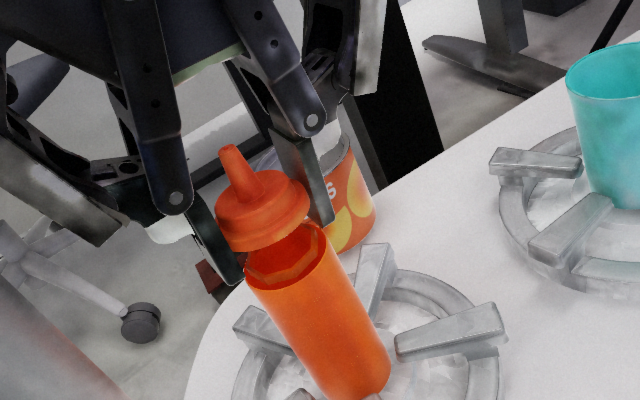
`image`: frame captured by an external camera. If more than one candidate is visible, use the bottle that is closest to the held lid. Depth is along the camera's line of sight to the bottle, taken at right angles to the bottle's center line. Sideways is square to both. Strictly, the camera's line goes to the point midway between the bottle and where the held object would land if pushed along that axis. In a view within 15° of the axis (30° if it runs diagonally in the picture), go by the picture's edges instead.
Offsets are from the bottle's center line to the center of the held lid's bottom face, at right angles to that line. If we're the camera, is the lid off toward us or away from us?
toward us
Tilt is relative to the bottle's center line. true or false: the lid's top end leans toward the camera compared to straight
false
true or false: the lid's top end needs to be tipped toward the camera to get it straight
true
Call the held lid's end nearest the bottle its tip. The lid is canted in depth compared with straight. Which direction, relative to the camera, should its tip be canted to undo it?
Away from the camera
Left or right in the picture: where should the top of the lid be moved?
Left
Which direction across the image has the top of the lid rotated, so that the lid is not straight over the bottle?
Right
